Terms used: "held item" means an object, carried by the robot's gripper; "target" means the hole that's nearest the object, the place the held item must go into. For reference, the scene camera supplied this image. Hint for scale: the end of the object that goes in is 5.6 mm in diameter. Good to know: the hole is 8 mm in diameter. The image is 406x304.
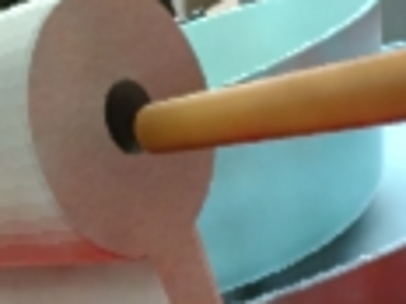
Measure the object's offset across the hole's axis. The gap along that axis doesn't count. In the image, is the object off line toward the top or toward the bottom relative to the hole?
Toward the bottom
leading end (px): (146, 131)
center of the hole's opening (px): (131, 116)
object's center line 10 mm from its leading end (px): (233, 116)
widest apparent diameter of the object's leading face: 51 px
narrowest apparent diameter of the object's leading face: 33 px
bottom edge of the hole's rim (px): (138, 155)
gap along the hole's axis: 2.4 mm
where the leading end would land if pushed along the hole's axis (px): (128, 134)
